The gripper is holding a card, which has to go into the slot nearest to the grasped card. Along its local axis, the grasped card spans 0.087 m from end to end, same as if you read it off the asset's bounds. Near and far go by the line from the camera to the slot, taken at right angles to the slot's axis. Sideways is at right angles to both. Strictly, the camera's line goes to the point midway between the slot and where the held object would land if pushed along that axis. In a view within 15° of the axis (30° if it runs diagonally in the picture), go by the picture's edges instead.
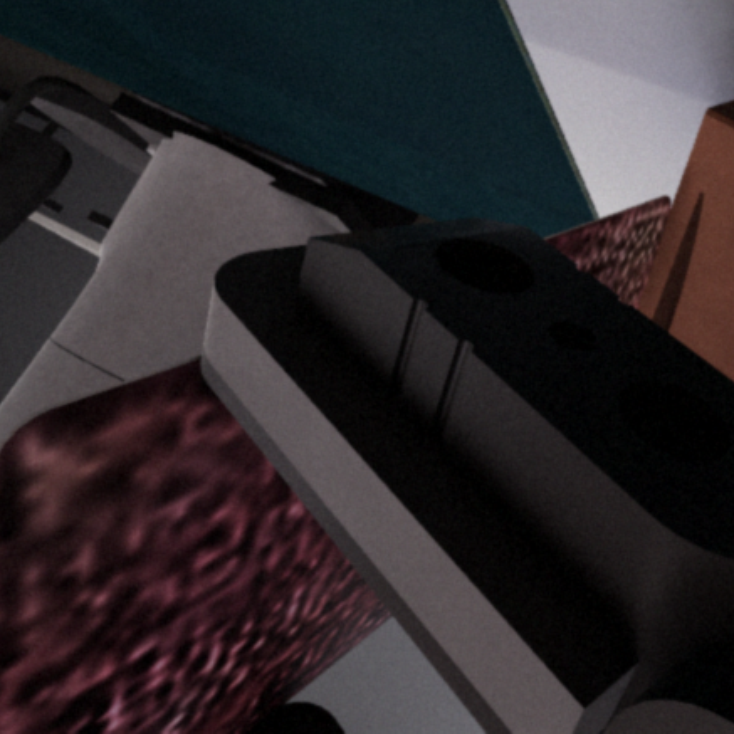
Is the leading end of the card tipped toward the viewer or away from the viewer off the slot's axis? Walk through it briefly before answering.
Leading end at (613, 352)
50 mm back along its center line: (384, 499)
If it were straight, that would be at (366, 523)
The difference has a component of 25.8 px toward the viewer
At about 4.99 px/mm, that's 25.8 / 4.99 = 5.2 mm
Its tail end leans asin(5.2 / 50) = 6° that way, so its leading end points away from the viewer
Answer: away
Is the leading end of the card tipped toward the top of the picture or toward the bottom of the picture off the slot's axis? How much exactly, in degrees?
down, 1°
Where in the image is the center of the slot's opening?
(652, 346)
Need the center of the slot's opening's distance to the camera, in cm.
13.9 cm
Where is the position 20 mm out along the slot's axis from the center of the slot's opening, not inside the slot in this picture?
(584, 395)
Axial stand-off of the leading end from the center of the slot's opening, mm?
9.9 mm
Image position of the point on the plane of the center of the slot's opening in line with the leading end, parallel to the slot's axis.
(645, 330)
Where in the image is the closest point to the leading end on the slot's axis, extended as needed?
(621, 369)
